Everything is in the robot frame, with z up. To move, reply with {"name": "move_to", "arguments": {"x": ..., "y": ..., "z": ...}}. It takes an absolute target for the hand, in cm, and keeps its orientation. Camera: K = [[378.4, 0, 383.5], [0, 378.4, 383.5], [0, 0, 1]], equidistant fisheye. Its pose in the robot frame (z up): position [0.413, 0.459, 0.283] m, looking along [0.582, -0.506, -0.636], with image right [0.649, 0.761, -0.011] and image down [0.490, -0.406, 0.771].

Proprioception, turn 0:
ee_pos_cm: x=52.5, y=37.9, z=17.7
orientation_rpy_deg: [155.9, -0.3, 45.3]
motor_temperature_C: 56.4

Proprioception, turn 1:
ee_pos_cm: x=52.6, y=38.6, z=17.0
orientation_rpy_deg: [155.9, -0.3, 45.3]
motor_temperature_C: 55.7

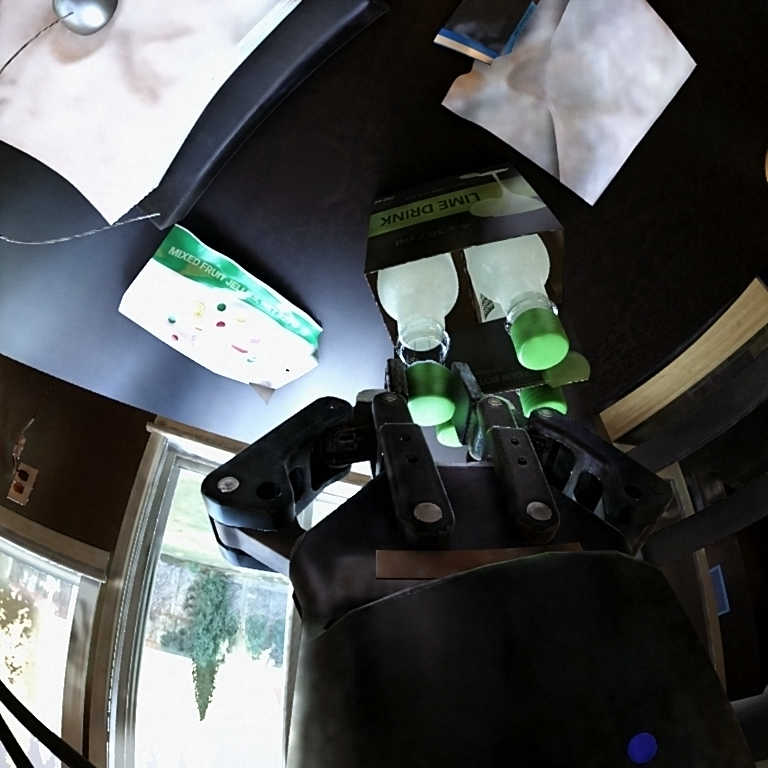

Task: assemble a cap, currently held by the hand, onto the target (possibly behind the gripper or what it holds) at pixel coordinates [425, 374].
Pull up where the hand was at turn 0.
x=52.5, y=37.9, z=17.7
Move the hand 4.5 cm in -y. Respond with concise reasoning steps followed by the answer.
Now at x=52.6, y=38.6, z=17.0
Move by x=0.0, y=-4.5, z=0.0
x: 52.6 + 0.0 = 52.6
y: 38.6 - 4.5 = 34.1
z: 17.0 + 0.0 = 17.0
So: {"name": "move_to", "arguments": {"x": 52.6, "y": 34.1, "z": 17.0}}
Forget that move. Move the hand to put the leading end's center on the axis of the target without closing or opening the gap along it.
{"name": "move_to", "arguments": {"x": 52.8, "y": 38.5, "z": 17.0}}
